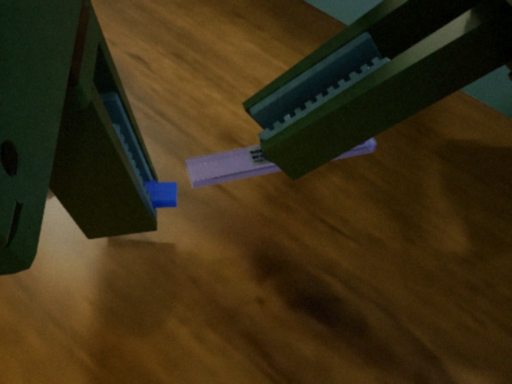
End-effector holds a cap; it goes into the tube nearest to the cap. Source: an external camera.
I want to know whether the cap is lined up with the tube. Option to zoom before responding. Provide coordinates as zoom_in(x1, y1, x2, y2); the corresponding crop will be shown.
zoom_in(130, 150, 230, 250)
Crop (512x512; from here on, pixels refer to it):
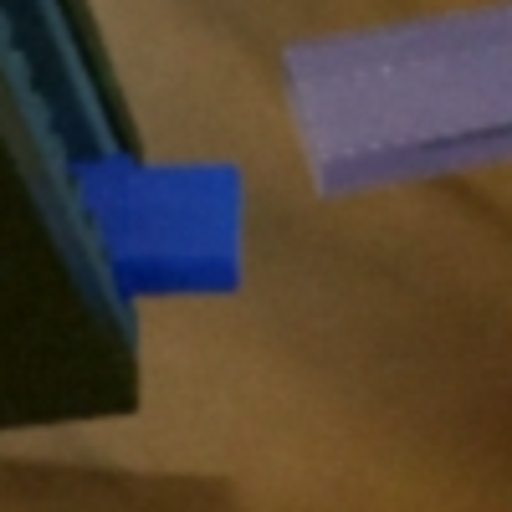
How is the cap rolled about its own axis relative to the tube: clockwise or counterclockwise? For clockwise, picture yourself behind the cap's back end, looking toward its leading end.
Counterclockwise
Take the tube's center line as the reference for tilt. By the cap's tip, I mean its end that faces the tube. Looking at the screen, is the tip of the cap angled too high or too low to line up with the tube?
Too low
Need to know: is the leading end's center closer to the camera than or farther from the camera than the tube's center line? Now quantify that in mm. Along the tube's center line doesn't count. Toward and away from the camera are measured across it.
Hard to tell from this view: probably between 5.0 mm closer and 5.0 mm farther. I'd look again from closer, or from another side.
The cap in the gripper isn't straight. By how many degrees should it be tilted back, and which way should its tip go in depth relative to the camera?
10°, tip away from the camera
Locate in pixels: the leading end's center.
(239, 228)
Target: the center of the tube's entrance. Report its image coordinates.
(301, 122)
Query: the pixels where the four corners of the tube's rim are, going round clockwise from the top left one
(284, 51), (319, 159), (319, 193), (284, 86)
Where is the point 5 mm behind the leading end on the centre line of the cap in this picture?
(164, 229)
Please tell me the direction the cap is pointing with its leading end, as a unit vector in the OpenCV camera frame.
[0.99, -0.02, 0.10]
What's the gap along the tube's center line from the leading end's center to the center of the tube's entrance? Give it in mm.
5.4 mm
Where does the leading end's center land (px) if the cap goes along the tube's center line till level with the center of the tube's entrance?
(317, 212)
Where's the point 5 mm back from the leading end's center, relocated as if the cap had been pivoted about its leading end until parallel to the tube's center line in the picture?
(166, 243)
